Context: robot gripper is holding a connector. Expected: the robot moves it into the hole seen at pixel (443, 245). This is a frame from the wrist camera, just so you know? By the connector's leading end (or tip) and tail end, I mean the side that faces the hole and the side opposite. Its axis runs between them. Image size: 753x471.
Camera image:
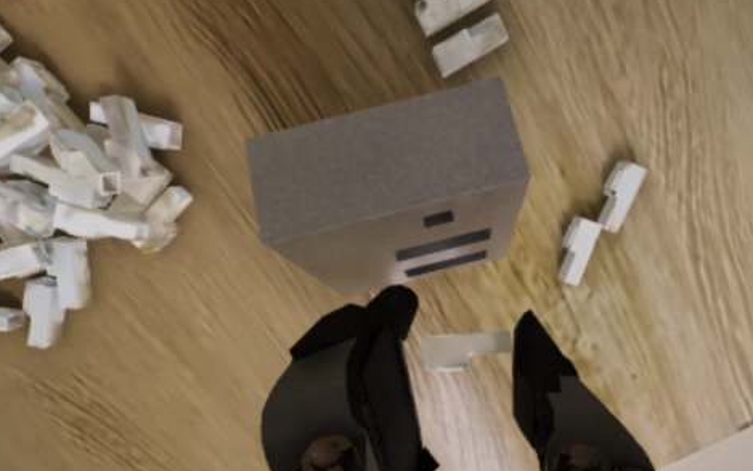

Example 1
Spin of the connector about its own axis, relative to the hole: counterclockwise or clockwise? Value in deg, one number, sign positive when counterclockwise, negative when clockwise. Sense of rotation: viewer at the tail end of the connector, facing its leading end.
1.0
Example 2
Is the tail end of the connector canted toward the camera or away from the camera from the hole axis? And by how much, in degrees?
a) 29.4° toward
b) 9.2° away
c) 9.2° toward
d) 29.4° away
b
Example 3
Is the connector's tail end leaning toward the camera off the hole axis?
No
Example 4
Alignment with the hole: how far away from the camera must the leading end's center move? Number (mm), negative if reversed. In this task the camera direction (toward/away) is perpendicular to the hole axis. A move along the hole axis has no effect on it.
-15.3
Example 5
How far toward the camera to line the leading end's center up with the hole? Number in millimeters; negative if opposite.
15.3
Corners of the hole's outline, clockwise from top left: (392, 252), (491, 227), (489, 239), (398, 262)
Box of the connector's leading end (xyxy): [420, 329, 510, 338]
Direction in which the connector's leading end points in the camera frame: [-0.09, -1.00, 0.02]
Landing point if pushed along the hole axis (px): (446, 260)
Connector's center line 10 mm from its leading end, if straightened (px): (473, 367)
